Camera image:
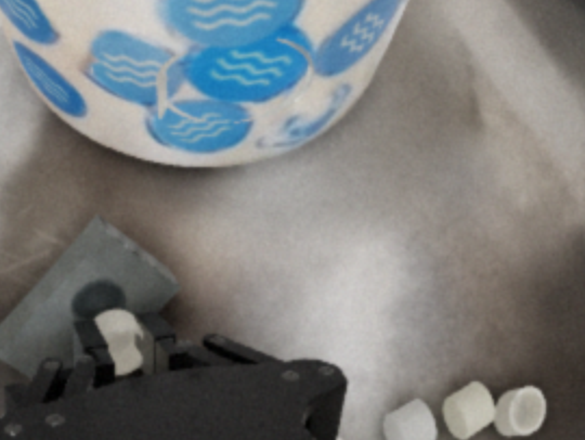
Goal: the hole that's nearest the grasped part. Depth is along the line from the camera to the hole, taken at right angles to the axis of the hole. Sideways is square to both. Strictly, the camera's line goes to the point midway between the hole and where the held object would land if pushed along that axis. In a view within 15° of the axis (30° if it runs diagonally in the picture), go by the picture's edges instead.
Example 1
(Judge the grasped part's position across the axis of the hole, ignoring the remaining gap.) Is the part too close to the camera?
No.
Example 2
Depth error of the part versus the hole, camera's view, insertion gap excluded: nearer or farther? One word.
farther
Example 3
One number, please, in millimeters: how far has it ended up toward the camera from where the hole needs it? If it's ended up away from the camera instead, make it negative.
-12 mm
